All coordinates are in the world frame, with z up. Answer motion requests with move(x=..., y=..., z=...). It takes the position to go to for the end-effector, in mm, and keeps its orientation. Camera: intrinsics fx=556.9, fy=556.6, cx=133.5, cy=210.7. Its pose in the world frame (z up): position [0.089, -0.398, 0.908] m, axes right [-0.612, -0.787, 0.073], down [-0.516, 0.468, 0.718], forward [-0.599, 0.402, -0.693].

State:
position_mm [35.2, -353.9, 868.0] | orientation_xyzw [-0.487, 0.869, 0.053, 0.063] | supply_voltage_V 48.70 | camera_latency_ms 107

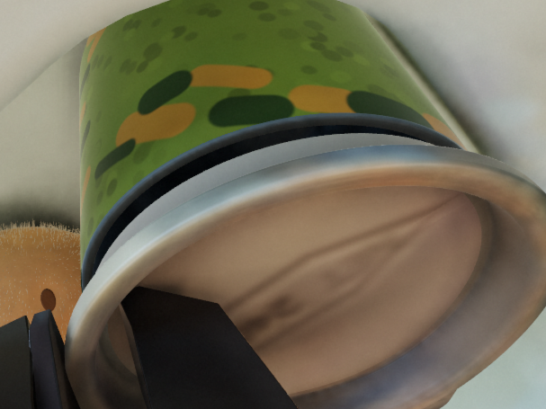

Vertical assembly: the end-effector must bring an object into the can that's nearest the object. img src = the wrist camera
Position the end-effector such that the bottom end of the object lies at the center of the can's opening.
move(x=30.7, y=-352.5, z=861.1)

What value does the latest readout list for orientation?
[-0.487, 0.869, 0.053, 0.063]

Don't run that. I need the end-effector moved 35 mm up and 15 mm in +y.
move(x=35.2, y=-338.9, z=903.0)
